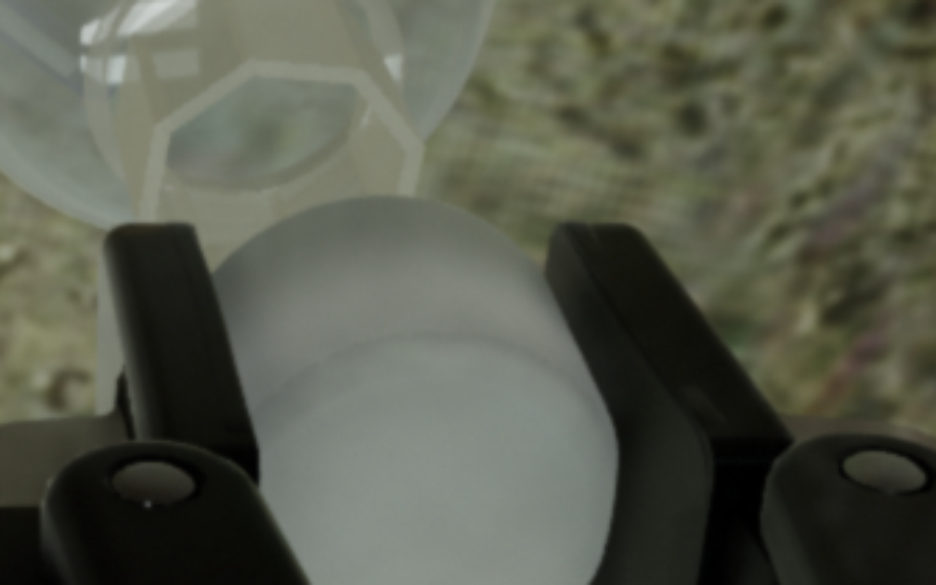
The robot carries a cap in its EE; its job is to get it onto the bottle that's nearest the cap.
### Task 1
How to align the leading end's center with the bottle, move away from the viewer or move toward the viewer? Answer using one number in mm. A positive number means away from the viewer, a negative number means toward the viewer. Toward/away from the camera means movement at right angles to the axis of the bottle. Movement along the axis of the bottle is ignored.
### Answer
-4.4
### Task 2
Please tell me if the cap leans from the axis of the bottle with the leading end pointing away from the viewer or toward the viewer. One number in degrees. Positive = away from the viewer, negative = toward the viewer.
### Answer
3.9
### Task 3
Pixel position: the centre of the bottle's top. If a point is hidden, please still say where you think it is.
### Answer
[280, 187]
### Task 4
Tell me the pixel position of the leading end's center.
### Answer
[366, 370]
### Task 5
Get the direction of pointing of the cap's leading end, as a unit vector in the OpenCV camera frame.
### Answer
[-0.06, -0.43, 0.90]
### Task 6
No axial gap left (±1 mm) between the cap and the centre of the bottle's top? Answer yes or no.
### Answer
no
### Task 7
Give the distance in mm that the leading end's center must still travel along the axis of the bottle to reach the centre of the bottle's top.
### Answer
20.6 mm
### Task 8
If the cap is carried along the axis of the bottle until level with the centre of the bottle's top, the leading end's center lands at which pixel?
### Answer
[316, 224]
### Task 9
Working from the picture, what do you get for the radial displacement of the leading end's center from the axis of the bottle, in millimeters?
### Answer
4.8 mm
